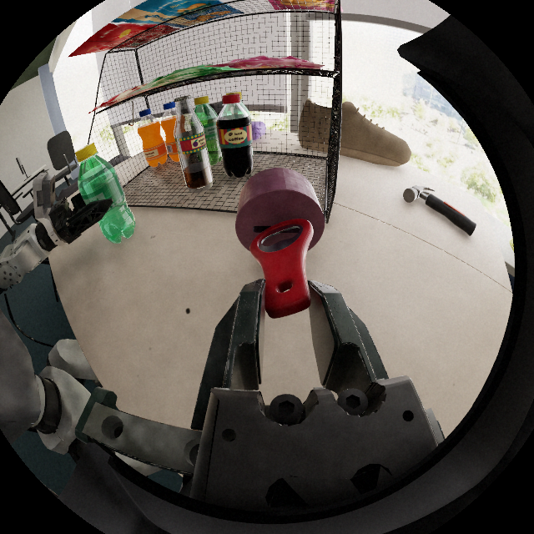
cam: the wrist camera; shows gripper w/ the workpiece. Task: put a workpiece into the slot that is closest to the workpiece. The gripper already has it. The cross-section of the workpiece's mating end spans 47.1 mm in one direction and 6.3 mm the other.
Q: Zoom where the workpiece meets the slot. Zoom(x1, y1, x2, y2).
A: zoom(180, 180, 380, 380)
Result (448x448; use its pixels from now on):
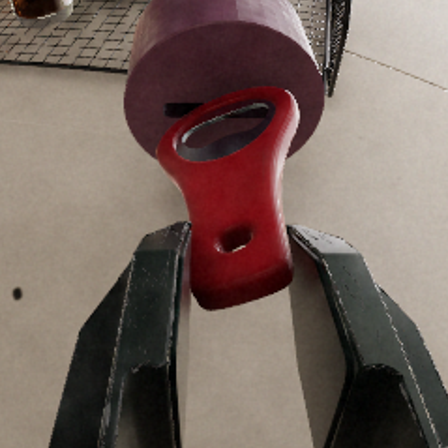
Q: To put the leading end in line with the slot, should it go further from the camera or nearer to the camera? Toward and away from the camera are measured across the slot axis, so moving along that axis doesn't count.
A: further
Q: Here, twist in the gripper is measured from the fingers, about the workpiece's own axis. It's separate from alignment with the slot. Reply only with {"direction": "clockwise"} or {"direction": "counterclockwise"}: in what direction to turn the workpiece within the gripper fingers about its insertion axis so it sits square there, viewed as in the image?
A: {"direction": "clockwise"}
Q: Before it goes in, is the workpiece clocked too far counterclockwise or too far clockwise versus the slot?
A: counterclockwise
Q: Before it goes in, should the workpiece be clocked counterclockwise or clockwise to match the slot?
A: clockwise
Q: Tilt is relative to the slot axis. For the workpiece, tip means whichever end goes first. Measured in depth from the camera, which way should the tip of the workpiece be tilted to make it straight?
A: Toward the camera
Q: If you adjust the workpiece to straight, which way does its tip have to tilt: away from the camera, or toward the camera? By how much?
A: Toward the camera, 17 degrees
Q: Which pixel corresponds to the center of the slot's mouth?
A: (225, 110)
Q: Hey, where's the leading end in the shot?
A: (222, 101)
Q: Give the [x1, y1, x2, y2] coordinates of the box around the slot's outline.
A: [162, 102, 287, 118]
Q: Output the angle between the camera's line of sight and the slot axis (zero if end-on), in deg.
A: 39°
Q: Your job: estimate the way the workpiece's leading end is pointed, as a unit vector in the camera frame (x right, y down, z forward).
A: [0.01, -0.54, 0.84]
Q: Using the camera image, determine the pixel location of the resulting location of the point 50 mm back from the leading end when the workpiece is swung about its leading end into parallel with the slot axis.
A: (233, 209)
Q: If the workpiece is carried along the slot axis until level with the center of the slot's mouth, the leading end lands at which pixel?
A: (221, 88)
